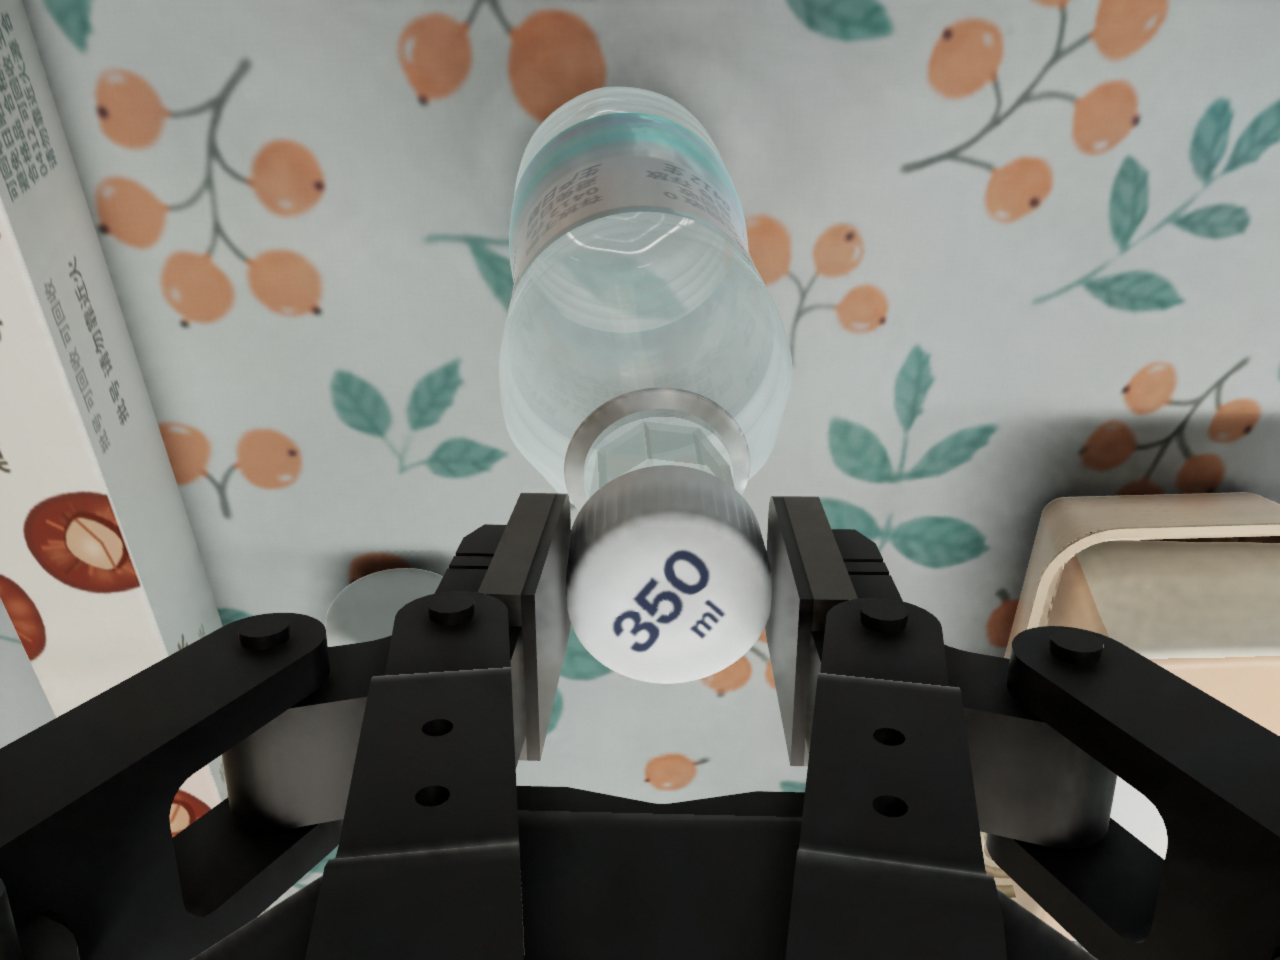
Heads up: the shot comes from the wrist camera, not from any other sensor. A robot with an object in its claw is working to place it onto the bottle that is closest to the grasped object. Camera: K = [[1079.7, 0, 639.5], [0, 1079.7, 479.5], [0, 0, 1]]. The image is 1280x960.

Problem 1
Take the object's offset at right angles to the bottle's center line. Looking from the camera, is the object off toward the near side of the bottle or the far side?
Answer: Near side
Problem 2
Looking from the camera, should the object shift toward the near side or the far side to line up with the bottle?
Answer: Far side
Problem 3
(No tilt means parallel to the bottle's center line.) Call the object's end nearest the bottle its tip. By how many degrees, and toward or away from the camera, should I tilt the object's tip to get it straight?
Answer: 7 degrees, toward the camera.
